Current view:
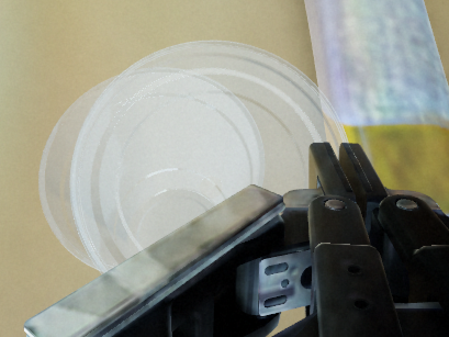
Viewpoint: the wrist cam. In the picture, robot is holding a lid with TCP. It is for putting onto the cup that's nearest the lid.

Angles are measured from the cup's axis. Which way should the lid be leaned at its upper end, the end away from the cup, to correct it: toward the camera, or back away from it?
Back away from it

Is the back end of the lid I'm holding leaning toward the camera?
Yes.

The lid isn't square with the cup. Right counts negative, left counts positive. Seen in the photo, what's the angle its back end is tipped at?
9°

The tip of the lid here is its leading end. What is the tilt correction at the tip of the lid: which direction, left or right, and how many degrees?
Left, 9°

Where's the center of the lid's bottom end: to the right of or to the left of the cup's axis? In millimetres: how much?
Right, 19.5 mm

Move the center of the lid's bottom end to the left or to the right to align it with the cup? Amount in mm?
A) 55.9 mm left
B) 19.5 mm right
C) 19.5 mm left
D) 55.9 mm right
C

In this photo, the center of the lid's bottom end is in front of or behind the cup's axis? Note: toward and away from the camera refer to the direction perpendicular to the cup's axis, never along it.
In front

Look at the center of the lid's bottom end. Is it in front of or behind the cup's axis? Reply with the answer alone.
In front
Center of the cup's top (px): x=153, y=160
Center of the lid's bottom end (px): x=212, y=181
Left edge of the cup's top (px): x=37, y=187
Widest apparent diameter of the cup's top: 232 px
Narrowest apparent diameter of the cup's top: 206 px
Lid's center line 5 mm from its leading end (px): x=211, y=185
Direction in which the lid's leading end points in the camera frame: [0.00, -0.02, 1.00]
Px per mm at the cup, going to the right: 2.5
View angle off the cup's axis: 25 degrees
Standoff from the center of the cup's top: 29.4 mm
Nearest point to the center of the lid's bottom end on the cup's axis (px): x=142, y=127
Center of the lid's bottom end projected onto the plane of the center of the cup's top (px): x=214, y=209
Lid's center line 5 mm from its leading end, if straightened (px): x=212, y=176
